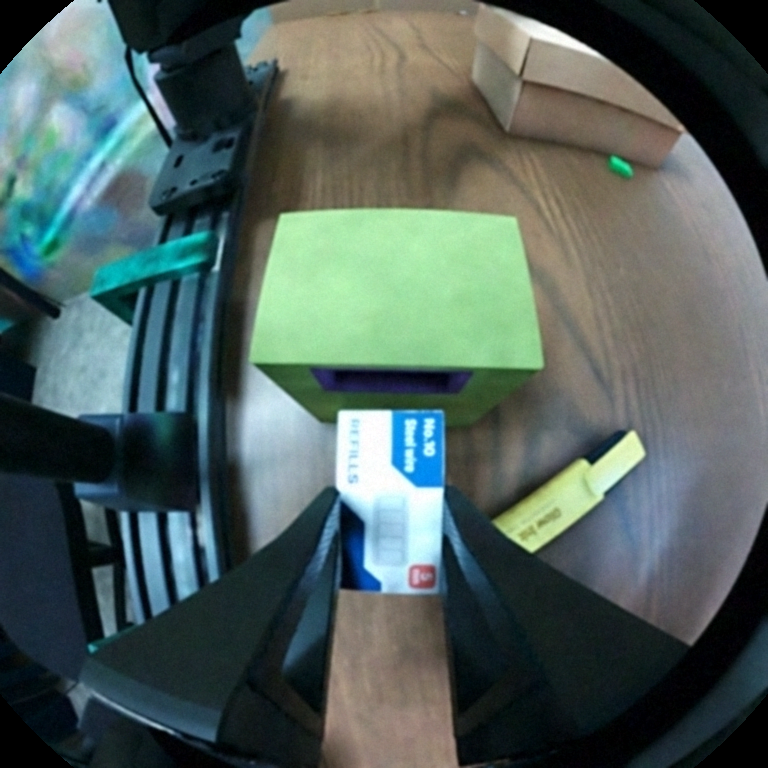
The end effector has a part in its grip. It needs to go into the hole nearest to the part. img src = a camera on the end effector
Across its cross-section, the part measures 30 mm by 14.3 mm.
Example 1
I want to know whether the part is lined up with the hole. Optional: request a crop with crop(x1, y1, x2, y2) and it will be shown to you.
crop(210, 270, 600, 660)
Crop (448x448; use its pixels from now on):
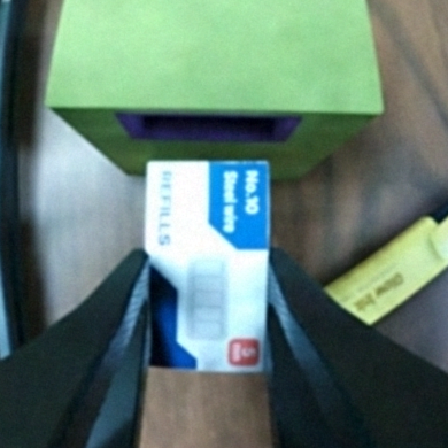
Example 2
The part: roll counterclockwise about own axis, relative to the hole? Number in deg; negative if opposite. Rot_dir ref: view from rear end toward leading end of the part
4.9
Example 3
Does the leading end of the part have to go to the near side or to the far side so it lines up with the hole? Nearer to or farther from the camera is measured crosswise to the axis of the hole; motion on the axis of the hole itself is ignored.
Near side
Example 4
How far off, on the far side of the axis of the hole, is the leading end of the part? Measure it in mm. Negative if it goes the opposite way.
12.8
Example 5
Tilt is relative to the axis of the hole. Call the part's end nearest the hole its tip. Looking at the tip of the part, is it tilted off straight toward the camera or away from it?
Toward
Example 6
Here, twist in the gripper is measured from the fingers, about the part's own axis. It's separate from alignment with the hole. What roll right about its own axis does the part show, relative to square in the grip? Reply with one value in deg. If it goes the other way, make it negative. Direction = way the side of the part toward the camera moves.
-6.7
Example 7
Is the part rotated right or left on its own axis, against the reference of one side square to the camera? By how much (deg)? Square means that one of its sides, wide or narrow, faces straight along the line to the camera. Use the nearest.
Left, 5.2°
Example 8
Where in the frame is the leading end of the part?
(209, 165)
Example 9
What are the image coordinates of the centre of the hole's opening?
(208, 129)
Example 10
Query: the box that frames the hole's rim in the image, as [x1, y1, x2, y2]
[127, 114, 289, 140]
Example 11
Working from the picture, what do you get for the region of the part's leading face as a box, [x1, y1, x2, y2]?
[147, 161, 268, 168]
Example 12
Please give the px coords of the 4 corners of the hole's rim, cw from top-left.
(127, 114), (289, 117), (275, 140), (142, 138)
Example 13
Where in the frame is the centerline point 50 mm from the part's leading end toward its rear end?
(206, 351)
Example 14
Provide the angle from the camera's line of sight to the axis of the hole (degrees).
73.4°
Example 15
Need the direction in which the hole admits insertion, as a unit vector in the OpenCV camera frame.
[0.03, -0.96, 0.28]
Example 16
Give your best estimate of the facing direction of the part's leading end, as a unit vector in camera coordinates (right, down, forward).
[0.02, -0.97, 0.23]
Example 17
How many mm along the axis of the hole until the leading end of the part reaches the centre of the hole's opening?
6.2 mm
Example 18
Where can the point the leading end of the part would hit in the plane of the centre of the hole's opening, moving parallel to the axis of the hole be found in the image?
(210, 142)
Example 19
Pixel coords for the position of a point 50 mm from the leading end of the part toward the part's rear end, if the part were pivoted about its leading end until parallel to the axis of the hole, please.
(204, 354)
